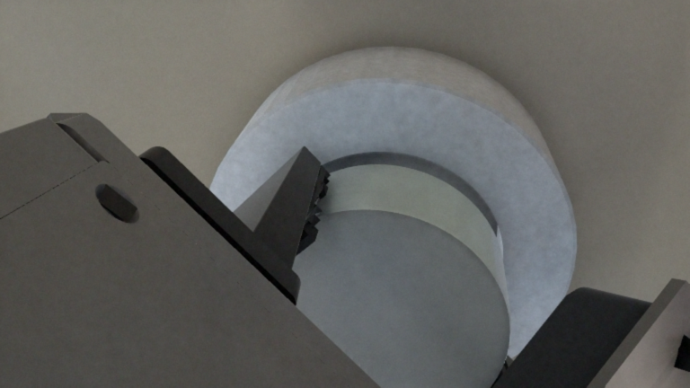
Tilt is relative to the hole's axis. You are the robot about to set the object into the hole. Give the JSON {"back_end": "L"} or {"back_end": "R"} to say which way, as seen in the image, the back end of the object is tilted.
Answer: {"back_end": "L"}

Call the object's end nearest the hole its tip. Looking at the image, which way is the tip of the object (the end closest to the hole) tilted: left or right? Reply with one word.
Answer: right

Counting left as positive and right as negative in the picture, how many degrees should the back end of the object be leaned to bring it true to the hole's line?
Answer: -2.0°

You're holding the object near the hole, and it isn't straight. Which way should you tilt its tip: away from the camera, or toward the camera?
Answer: toward
